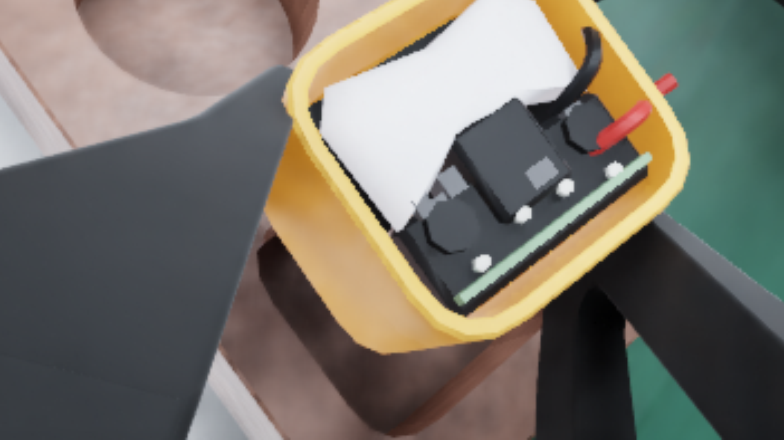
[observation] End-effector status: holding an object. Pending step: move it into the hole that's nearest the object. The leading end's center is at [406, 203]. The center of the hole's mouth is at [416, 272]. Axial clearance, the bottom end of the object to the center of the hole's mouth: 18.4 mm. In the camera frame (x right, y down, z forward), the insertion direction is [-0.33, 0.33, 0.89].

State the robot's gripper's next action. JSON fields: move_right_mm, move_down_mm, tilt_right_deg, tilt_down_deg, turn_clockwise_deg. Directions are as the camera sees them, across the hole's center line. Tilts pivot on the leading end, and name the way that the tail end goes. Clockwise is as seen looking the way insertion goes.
{"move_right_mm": 7.1, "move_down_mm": 4.7, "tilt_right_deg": 1, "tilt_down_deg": -2, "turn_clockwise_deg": -2}
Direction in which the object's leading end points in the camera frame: [-0.31, 0.30, 0.91]
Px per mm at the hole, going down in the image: 7.0
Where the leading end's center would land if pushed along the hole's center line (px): [368, 236]
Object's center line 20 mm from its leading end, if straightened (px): [459, 156]
